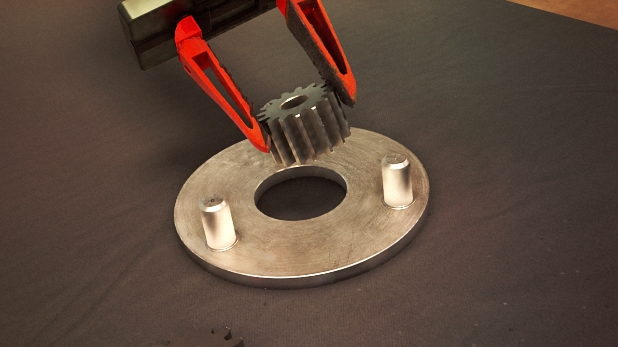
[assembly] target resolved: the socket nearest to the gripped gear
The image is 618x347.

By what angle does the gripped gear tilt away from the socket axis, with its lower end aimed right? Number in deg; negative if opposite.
14

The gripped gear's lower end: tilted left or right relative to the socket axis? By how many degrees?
14° right
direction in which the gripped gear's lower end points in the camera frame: [0.37, 0.84, 0.39]
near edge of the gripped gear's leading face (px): x=313, y=161
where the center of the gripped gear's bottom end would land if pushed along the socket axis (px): x=319, y=192
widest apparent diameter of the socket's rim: 94 px
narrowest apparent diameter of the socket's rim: 54 px
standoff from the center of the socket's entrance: 30.2 mm
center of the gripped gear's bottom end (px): x=312, y=145
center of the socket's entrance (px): x=300, y=191

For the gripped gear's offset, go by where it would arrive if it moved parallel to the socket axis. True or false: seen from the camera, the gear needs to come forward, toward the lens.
False

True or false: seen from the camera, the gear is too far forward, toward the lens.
True
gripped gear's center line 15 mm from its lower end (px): x=301, y=120

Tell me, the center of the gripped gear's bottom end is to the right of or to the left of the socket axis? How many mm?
10.0 mm right

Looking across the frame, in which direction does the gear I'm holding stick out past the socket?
To the right.
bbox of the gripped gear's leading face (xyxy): [274, 124, 351, 167]

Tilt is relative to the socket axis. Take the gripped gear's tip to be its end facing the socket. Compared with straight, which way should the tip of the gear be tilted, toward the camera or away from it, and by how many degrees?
Away from the camera, 10°

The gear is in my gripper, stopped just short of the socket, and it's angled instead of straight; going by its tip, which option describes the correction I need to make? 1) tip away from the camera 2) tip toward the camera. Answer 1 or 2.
1
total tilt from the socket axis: 17°
